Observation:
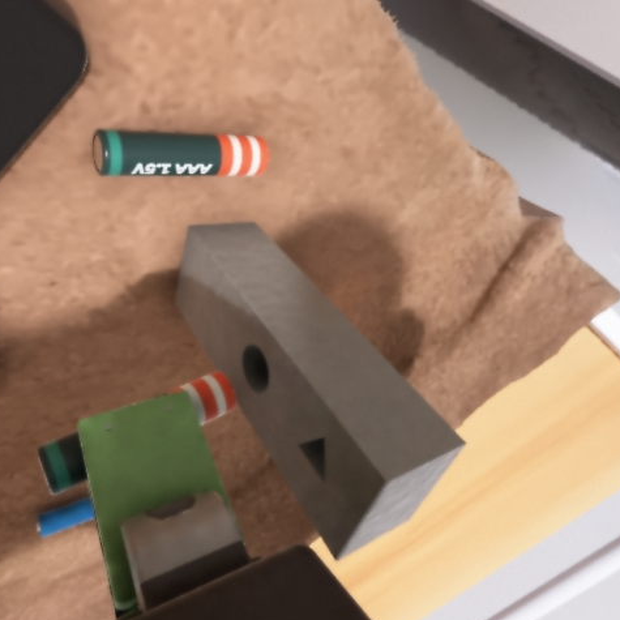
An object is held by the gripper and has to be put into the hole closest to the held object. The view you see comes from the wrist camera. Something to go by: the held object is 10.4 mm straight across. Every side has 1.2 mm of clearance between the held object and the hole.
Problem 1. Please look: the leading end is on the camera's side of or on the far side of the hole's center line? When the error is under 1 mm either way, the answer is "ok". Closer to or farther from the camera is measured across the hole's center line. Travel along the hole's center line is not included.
far side
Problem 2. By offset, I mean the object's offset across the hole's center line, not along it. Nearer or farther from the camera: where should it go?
nearer
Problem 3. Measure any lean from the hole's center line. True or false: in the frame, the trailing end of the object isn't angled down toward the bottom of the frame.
False
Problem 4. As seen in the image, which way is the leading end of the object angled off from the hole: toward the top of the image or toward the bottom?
top
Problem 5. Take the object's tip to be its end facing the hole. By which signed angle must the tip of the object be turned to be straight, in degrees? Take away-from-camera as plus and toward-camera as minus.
+4°
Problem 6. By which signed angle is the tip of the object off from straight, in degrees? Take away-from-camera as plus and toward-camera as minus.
-4°
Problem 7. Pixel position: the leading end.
(229, 388)
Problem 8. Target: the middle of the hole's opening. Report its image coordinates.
(255, 368)
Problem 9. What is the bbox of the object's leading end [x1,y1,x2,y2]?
[219, 369, 240, 407]
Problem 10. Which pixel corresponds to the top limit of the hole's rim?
(249, 344)
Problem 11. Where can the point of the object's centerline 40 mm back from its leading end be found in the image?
(65, 462)
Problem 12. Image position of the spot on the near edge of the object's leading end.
(237, 386)
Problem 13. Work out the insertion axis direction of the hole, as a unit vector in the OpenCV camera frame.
[0.82, -0.12, 0.55]
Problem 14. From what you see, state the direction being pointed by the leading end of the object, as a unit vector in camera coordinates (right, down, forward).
[0.81, -0.28, 0.52]
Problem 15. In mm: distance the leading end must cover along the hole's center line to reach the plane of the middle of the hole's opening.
6.7 mm
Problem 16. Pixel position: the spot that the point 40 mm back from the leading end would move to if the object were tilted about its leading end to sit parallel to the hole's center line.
(58, 434)
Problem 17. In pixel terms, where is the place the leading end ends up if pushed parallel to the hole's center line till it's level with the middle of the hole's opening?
(252, 382)
